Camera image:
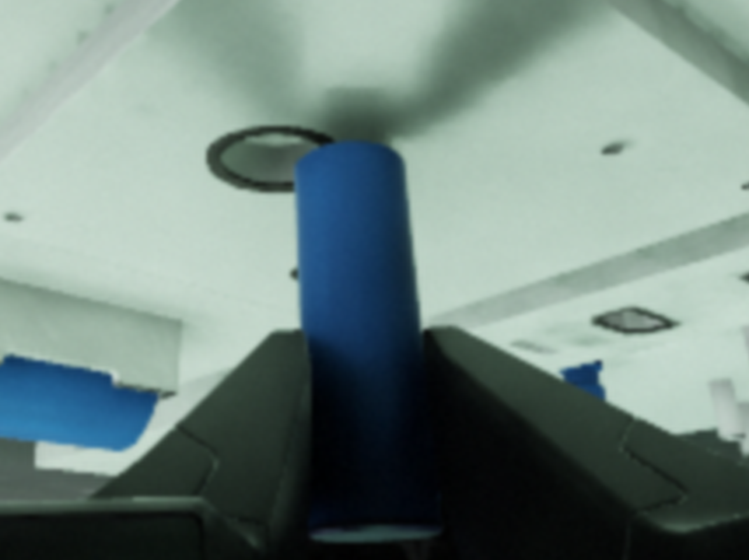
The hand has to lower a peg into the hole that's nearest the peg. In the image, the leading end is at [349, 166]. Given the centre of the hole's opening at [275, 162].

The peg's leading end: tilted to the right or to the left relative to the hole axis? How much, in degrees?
2° left
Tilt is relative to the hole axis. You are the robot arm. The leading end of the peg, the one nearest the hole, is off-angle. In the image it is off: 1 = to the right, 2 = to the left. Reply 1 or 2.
2
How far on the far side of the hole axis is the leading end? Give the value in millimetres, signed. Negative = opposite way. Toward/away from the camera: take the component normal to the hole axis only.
-9.6
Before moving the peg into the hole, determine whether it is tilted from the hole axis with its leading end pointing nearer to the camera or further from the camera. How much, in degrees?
0°
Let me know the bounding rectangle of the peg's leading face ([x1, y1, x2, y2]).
[293, 138, 404, 191]
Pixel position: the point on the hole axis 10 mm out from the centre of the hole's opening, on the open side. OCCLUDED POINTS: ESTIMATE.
[274, 219]
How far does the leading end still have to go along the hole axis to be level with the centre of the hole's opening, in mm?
6.1 mm
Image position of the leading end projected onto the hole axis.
[275, 197]
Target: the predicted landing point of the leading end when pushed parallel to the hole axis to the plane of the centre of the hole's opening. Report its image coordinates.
[347, 129]
